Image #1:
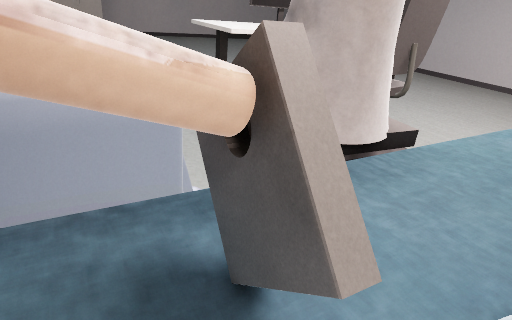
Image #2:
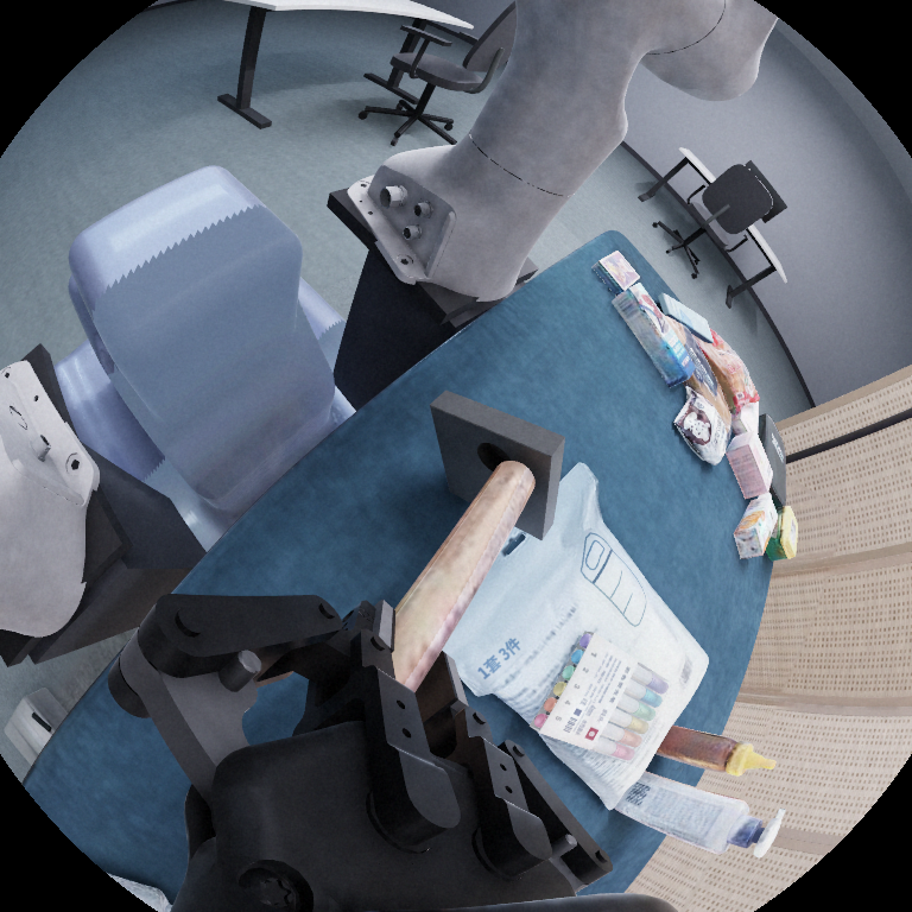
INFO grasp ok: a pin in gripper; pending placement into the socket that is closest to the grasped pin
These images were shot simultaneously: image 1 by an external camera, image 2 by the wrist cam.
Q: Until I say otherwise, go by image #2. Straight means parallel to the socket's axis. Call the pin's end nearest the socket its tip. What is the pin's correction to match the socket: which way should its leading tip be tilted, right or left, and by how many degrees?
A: Right, 4 degrees
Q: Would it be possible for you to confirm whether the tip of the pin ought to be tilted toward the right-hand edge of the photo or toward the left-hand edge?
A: It ought to be tilted toward the right-hand edge.
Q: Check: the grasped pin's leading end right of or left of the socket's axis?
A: Right
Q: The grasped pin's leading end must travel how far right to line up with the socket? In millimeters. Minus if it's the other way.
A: -17
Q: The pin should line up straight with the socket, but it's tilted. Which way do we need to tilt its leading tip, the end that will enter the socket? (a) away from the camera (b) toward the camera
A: b
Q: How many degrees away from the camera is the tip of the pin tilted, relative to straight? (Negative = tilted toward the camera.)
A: 16°
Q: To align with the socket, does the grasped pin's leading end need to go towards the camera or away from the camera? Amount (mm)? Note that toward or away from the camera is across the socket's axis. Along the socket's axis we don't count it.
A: Away, 10 mm
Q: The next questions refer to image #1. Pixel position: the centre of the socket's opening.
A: [235, 126]
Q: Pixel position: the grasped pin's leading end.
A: [238, 103]
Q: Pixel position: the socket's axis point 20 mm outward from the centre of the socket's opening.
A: [190, 130]
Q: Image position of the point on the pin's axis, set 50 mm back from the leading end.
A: [90, 64]
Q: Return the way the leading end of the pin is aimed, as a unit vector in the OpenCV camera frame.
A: [0.81, 0.13, 0.58]
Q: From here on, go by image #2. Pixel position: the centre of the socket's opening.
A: [494, 459]
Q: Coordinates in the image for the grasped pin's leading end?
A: [515, 476]
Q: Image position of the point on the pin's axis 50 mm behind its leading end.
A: [480, 533]
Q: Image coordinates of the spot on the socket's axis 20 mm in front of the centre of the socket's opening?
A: [476, 481]
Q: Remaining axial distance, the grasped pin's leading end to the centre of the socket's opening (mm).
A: 6 mm
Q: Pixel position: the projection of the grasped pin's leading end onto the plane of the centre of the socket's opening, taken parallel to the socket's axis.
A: [521, 469]
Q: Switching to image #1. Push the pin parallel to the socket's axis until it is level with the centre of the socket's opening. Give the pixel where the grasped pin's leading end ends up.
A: [253, 102]
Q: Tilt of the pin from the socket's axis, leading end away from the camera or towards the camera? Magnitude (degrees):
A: Away, 6°
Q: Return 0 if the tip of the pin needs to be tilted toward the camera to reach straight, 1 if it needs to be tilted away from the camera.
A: 0
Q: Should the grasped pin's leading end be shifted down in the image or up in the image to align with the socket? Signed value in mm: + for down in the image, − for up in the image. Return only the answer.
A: 9
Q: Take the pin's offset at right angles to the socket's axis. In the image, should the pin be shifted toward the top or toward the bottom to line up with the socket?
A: Toward the bottom
